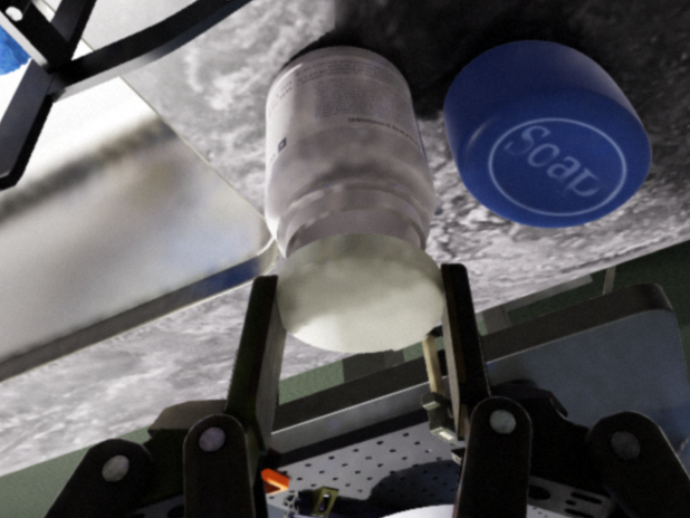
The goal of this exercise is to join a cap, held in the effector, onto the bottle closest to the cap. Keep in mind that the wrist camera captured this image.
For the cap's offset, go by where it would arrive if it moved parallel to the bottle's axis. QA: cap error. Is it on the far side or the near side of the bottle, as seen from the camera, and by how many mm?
Far side, 4.5 mm
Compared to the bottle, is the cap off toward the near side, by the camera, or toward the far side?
Toward the far side, 4.5 mm.
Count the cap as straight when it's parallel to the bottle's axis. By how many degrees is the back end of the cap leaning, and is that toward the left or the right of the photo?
4.8°, toward the left.
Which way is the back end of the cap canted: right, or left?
It's canted left.
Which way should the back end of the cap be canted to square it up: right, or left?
It should be canted right.
